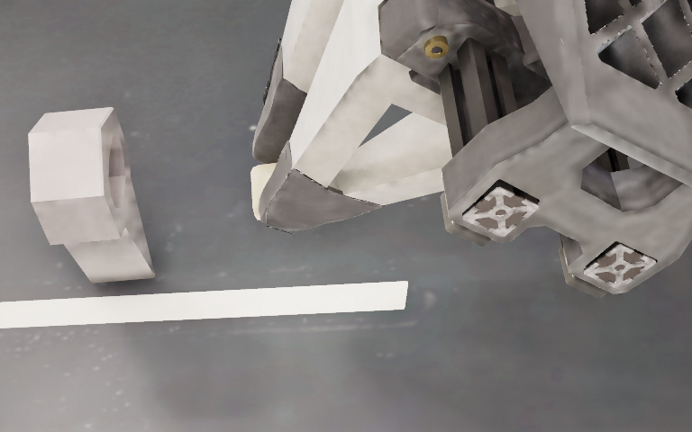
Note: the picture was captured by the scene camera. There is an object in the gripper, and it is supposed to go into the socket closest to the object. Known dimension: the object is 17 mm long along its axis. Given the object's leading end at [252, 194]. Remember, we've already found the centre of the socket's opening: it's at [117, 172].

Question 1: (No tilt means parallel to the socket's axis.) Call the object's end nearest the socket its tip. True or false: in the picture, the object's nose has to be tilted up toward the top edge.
True
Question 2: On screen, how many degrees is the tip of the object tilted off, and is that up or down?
3°, down
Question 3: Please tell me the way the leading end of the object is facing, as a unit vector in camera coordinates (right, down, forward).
[-0.99, 0.13, 0.03]
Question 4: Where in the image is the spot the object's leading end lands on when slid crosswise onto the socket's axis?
[247, 160]
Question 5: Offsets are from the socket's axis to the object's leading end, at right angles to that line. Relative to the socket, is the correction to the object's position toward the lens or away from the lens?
Toward the lens
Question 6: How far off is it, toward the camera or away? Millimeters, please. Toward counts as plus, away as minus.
-3 mm
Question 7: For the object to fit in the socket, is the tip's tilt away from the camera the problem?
No
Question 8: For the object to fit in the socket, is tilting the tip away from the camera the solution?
Yes
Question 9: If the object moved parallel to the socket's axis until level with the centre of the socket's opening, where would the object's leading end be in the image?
[123, 205]
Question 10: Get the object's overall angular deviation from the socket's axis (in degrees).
4°
